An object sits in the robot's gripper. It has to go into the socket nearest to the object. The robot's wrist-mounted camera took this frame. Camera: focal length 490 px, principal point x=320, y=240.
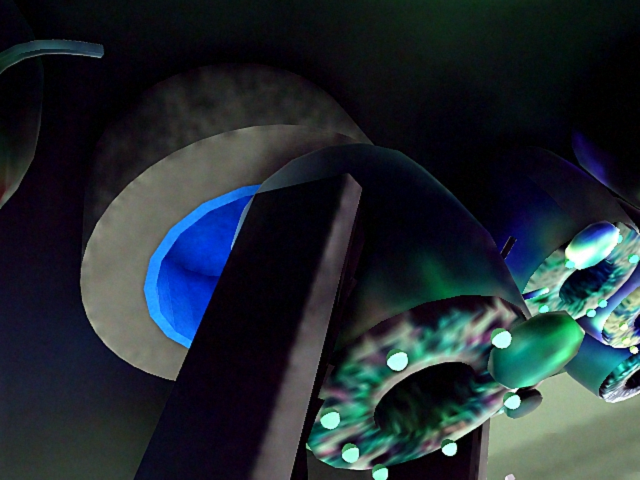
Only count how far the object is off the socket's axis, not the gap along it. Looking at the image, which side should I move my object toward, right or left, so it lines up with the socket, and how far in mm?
Left, 20.2 mm
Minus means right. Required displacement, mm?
20.2 mm
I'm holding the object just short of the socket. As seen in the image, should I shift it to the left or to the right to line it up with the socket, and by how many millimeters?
To the left, 20.2 mm
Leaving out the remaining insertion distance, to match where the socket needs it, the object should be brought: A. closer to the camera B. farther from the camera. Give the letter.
B
